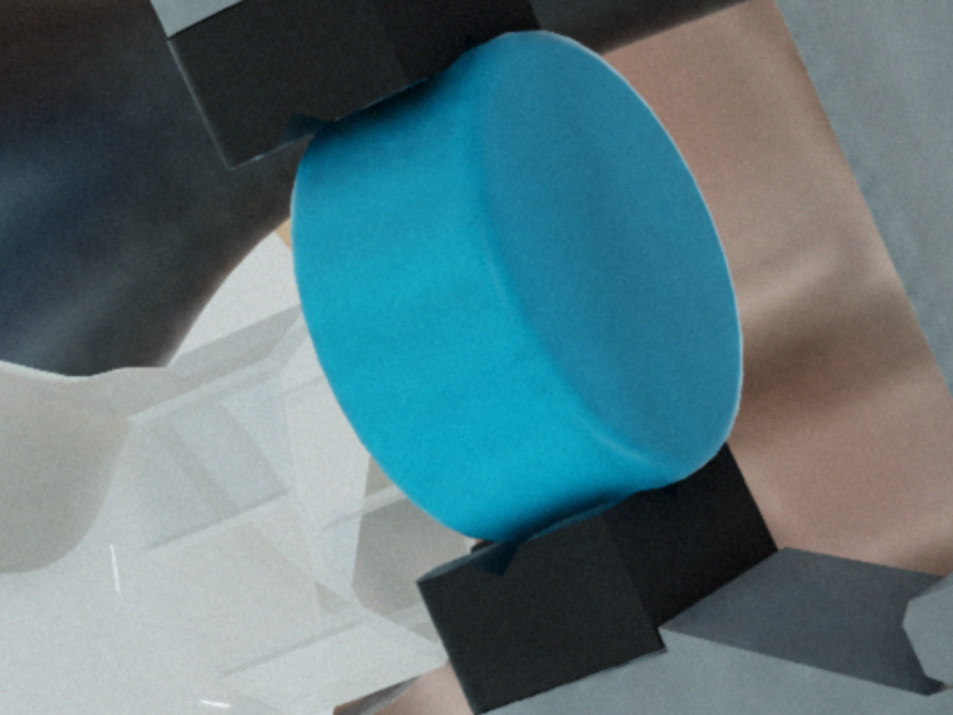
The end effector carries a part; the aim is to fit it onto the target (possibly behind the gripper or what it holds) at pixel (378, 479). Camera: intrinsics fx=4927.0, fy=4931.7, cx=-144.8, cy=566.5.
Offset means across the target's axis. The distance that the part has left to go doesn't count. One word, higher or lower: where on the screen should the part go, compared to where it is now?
lower
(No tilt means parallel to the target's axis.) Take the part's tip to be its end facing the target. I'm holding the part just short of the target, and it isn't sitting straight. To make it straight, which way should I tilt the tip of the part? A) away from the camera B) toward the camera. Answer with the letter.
B
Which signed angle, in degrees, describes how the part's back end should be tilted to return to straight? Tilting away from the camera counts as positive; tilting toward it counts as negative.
+5°
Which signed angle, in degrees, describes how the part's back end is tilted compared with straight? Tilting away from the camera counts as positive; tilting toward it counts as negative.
-5°
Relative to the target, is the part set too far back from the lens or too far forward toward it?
Too far back from the lens, 5.4 mm.
